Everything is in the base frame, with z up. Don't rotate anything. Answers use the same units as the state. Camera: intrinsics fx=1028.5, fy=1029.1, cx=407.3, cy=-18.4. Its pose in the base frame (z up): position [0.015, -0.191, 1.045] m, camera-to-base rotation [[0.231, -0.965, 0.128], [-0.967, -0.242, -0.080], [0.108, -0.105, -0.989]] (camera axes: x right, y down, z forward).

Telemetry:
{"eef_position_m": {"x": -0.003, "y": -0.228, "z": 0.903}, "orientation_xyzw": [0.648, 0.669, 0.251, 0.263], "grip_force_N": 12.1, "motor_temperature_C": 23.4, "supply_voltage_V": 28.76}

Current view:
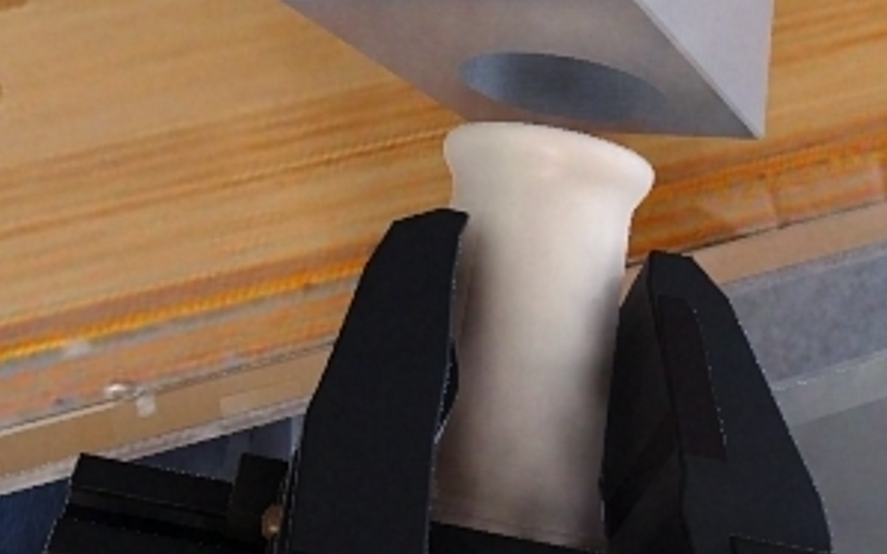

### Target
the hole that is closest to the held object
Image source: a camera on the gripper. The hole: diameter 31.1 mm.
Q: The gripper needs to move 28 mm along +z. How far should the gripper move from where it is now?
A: {"x": 0.000, "y": 0.000, "z": 0.028}
